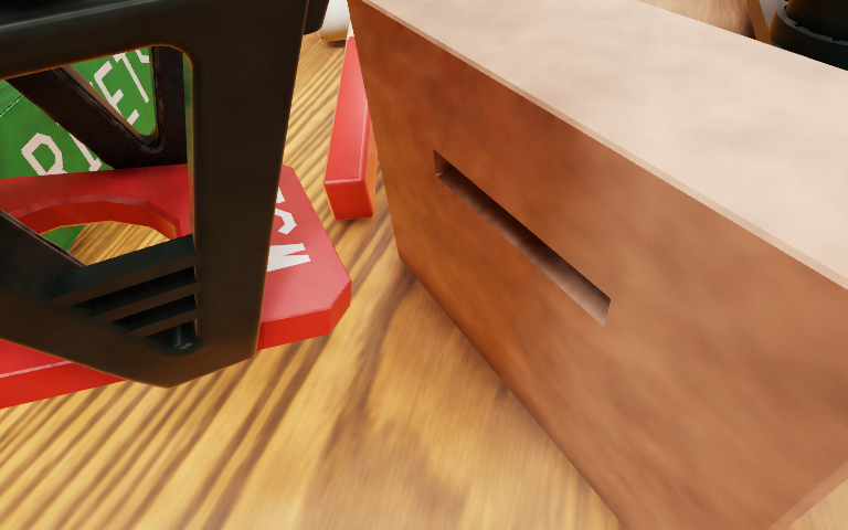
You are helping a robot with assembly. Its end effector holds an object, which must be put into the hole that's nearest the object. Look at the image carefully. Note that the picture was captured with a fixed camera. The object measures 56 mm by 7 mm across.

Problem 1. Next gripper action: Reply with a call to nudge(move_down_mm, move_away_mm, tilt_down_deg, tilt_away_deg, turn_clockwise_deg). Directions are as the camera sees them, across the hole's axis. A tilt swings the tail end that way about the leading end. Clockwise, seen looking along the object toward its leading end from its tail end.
nudge(16.6, -18.9, 16, 7, 0)

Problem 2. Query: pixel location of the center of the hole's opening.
(506, 225)

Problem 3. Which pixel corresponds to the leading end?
(318, 229)

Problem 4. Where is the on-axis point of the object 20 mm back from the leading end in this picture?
(222, 242)

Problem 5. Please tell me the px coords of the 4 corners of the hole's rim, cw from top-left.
(432, 148), (611, 298), (604, 327), (435, 175)

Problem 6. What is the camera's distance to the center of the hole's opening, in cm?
10.8 cm

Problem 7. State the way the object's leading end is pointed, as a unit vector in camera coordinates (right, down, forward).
[0.89, -0.17, 0.41]

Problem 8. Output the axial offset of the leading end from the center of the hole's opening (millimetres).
32.5

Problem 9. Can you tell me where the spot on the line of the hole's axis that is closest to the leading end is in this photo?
(367, 296)

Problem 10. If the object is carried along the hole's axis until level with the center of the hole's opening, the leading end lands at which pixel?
(442, 172)

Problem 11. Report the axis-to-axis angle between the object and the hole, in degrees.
17
